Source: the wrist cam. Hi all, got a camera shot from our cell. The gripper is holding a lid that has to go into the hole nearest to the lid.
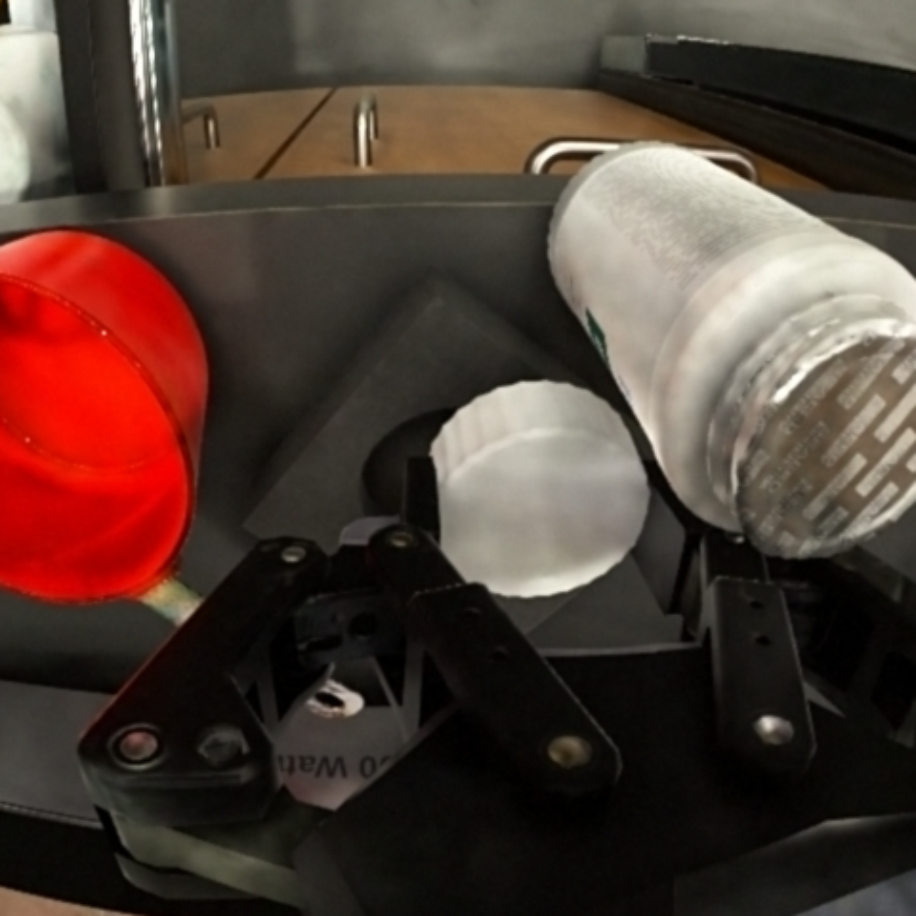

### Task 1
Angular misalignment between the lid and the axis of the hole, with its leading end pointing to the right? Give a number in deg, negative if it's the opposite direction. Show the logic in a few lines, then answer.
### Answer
Leading end at [530, 471]
10 mm back along its center line: [536, 497]
If it were straight, that would be at [537, 496]
The difference has a component of 0.8 px to the left
At about 4.29 px/mm, that's 0.8 / 4.29 = 0.2 mm
Its tail end leans asin(0.2 / 10) = 1° that way, so its leading end points to the right
=> 1

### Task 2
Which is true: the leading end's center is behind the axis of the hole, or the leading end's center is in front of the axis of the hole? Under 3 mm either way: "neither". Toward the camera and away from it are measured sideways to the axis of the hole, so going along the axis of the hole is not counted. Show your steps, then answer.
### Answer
Leading end at [530, 471], hole at [456, 490]
Gap along the axis ≈ 12.8 mm
Pushed straight in, it lands at [522, 442]
Its miss has a component of 33.9 px toward the viewer
Scale that way ≈ 3.04 px/mm
Offset = 33.9 / 3.04 = 11.2 mm
=> in front

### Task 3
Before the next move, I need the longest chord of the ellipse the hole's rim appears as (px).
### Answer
194 px

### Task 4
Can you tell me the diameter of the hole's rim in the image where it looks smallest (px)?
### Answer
153 px

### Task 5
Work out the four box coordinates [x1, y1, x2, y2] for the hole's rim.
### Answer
[359, 407, 552, 560]

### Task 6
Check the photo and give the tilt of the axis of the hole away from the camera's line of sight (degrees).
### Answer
38°

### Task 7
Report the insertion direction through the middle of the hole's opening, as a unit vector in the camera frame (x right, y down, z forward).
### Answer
[-0.04, -0.49, 0.87]
